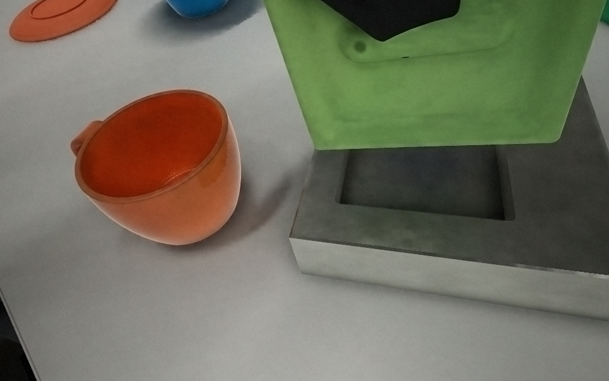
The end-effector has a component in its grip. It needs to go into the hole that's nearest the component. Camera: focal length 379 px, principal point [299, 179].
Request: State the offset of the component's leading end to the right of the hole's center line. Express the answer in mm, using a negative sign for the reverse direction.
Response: -1.8
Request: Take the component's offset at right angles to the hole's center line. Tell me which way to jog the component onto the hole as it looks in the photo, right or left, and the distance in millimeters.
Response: Right, 1.8 millimeters
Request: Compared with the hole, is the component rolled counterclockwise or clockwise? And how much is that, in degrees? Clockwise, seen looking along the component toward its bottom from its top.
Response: Counterclockwise, 0.9 degrees
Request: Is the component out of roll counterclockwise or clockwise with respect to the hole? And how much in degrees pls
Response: Counterclockwise, 0.9 degrees
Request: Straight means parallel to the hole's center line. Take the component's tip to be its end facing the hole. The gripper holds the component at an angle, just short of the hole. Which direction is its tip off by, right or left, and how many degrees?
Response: Right, 6.7 degrees
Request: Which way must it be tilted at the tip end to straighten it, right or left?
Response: left
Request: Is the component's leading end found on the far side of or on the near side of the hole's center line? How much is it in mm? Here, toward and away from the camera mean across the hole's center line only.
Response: Near side, 8.9 mm
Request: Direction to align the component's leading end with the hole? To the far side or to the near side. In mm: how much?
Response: Far side, 8.9 mm
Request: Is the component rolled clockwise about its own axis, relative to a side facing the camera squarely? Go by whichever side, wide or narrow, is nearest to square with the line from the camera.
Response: Yes
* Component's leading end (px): [424, 78]
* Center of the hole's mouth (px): [421, 149]
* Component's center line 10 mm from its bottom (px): [423, 46]
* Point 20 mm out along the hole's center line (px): [427, 106]
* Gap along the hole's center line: 37.4 mm
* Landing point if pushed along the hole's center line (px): [414, 166]
